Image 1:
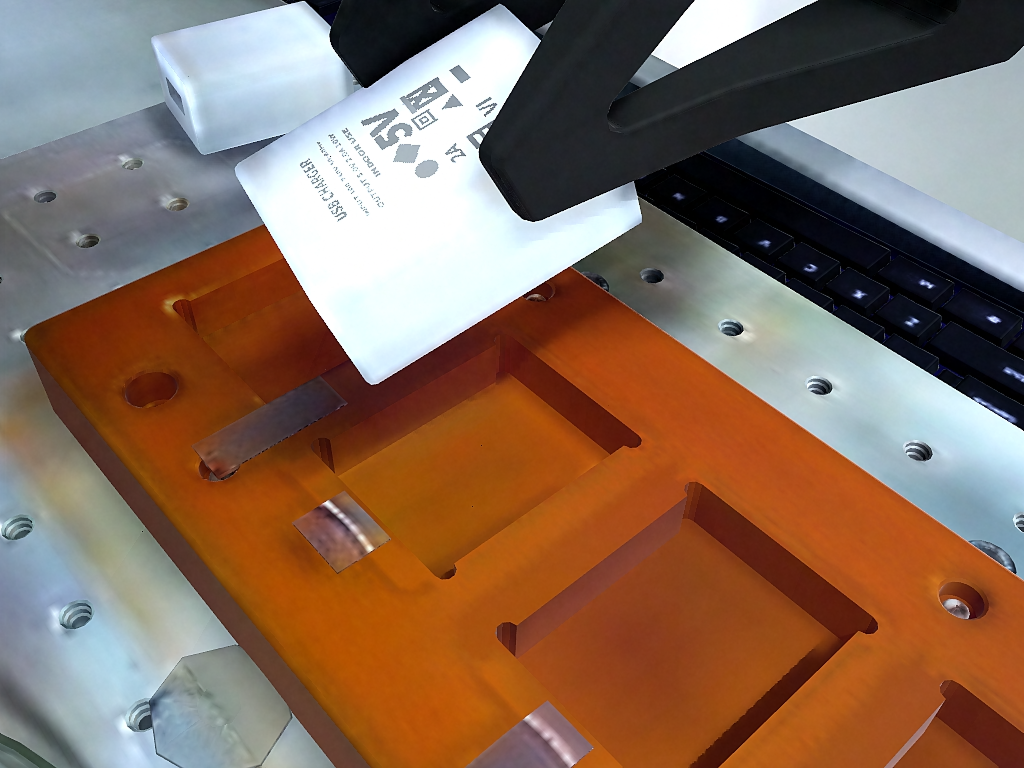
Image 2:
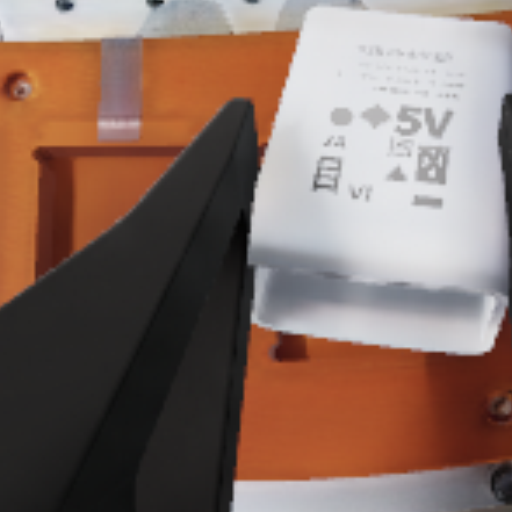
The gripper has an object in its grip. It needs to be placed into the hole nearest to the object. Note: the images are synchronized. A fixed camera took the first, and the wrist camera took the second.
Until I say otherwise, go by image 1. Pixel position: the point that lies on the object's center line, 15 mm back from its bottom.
(429, 176)
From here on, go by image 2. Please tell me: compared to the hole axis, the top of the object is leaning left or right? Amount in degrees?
0 deg
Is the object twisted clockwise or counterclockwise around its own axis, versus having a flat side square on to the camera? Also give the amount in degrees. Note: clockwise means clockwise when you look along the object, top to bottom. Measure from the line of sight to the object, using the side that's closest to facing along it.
5 deg clockwise
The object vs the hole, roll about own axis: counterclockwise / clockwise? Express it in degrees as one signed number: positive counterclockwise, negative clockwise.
-13
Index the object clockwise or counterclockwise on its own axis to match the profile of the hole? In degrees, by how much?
13 deg counterclockwise
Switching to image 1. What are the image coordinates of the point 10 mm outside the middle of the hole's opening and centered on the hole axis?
(477, 404)
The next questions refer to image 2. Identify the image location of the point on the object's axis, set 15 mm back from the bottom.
(391, 160)
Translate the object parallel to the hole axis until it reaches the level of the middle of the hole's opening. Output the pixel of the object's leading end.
(382, 244)
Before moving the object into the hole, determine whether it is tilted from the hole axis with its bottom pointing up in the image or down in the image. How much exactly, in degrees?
19 deg down
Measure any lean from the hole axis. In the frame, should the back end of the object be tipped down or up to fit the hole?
down
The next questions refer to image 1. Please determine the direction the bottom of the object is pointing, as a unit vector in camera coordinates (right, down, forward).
[0.24, 0.53, 0.81]
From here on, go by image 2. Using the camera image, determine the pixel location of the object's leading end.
(389, 211)
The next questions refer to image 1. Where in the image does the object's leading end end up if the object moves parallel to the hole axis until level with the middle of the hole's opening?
(462, 426)
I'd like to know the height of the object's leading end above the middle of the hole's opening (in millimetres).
41
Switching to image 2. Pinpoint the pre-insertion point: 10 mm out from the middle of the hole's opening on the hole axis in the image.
(358, 238)
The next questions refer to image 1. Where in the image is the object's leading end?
(459, 244)
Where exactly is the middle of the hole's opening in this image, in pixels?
(477, 443)
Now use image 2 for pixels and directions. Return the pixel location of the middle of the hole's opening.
(358, 244)
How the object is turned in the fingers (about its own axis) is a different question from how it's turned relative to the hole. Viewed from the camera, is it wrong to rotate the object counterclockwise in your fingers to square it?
No
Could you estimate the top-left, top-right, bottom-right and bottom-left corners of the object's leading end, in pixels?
(312, 87), (500, 107), (483, 355), (253, 325)
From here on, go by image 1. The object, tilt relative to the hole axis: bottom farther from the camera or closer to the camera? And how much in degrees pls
12 deg farther
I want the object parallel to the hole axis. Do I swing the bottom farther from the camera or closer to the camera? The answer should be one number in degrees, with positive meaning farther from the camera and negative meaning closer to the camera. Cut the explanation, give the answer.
-12
